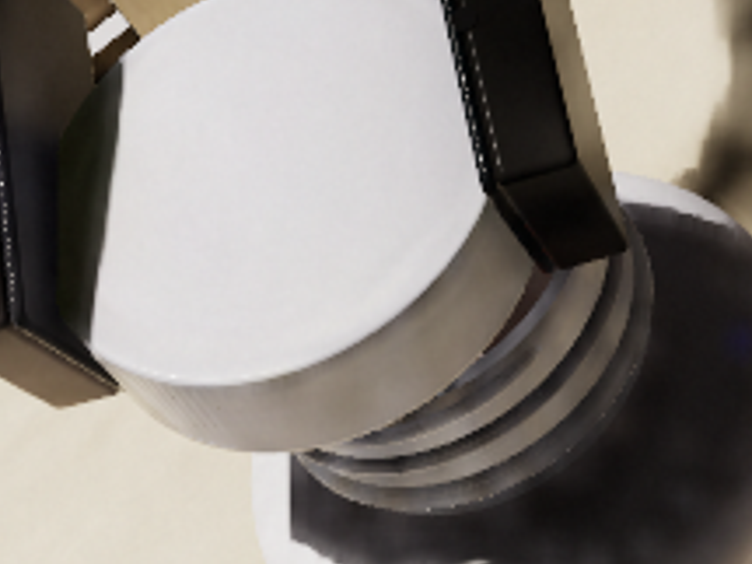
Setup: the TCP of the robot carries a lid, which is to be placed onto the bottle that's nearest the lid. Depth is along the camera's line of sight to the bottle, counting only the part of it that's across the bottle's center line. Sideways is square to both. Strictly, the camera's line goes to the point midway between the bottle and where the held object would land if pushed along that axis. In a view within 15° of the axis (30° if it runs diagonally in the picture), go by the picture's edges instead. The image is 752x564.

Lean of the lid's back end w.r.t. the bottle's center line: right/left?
Right
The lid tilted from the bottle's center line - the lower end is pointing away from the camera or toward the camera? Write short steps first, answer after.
If it were straight, the lid would be seen about 48° from end-on
It's seen about 40° from end-on
Its back end leans 48 - 40 = 8° toward the camera, so its lower end points away from the camera
Final answer: Away
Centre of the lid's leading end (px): (315, 238)
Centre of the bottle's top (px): (401, 248)
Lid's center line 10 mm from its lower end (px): (270, 172)
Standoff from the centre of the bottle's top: 5.8 mm
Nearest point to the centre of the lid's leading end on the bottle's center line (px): (372, 207)
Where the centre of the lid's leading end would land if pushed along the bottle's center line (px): (346, 278)
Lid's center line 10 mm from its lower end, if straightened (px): (259, 164)
